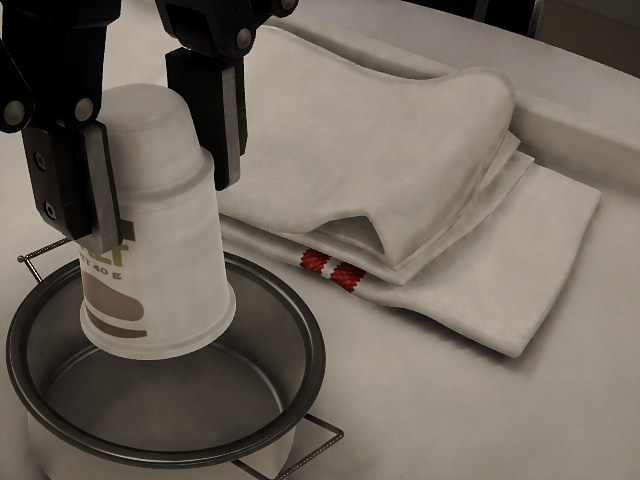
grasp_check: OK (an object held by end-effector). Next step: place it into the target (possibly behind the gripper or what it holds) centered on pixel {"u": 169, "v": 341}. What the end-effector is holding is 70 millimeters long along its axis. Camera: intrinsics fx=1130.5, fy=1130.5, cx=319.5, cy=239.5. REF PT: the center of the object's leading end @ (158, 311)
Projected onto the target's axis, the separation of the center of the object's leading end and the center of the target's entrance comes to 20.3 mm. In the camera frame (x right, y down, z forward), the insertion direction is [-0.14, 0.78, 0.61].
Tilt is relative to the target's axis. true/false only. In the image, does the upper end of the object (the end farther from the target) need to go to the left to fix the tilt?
false
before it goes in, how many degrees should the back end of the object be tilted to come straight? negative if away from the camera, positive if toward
+5°
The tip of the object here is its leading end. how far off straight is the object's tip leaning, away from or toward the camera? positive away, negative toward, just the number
-5°
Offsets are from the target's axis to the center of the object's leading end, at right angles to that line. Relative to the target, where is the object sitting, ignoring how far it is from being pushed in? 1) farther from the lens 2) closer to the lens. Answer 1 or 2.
2
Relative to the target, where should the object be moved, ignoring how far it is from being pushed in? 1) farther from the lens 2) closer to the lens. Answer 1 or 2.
1
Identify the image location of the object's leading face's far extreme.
(163, 267)
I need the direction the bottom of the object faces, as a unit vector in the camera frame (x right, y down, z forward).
[0.02, 0.83, 0.56]
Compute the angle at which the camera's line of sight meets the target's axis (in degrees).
46
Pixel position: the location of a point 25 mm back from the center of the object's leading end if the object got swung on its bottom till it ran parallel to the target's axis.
(163, 246)
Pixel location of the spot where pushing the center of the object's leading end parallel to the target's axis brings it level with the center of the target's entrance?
(155, 359)
